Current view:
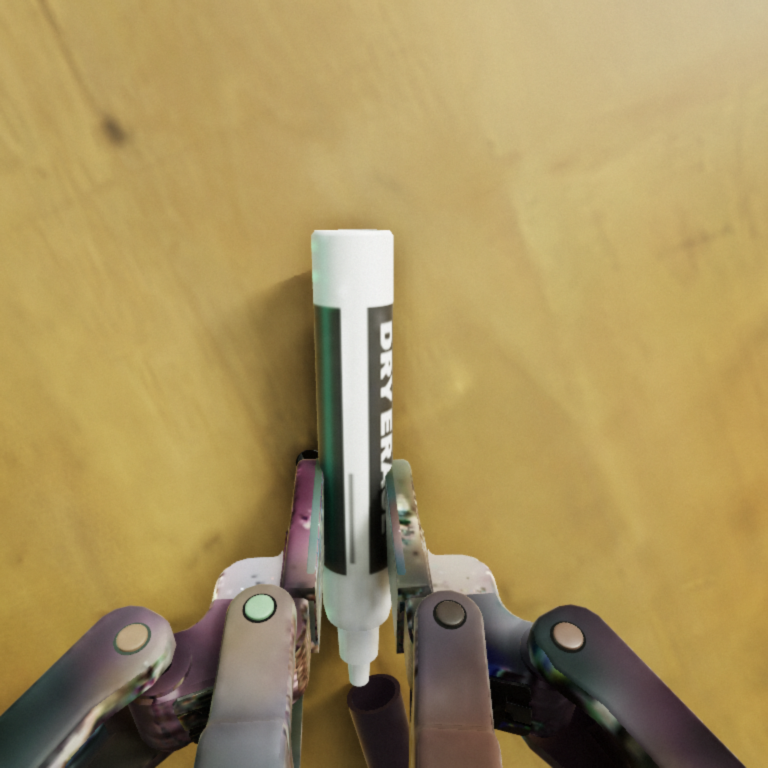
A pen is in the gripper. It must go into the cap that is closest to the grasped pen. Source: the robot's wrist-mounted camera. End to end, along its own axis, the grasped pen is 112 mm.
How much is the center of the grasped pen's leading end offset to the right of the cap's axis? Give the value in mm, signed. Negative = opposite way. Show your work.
Leading end at x=359, y=679, cap at x=373, y=693
Gap along the axis ≈ 5.8 mm
Pushed straight in, it lands at x=364, y=698
Its miss has a component of 10.1 px to the left
Scale that way ≈ 3.9 px/mm
Offset = 10.1 / 3.9 = 2.6 mm
Final answer: -2.6
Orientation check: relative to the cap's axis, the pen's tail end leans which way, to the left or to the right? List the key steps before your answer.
Leading end at x=359, y=679
50 mm back along its center line: x=356, y=502
If it were straight, that would be at x=309, y=502
The difference has a component of 44.6 px to the right
At about 4.23 px/mm, that's 44.6 / 4.23 = 10.5 mm
Its tail end leans asin(10.5 / 50) = 12° that way, so its leading end points to the left
Final answer: Right
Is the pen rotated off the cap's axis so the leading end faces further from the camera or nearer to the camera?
Further
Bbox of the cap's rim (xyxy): [351, 677, 395, 710]
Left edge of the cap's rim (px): x=351, y=701
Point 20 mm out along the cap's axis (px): x=355, y=626
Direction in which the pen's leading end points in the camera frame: [0.00, 0.96, 0.26]
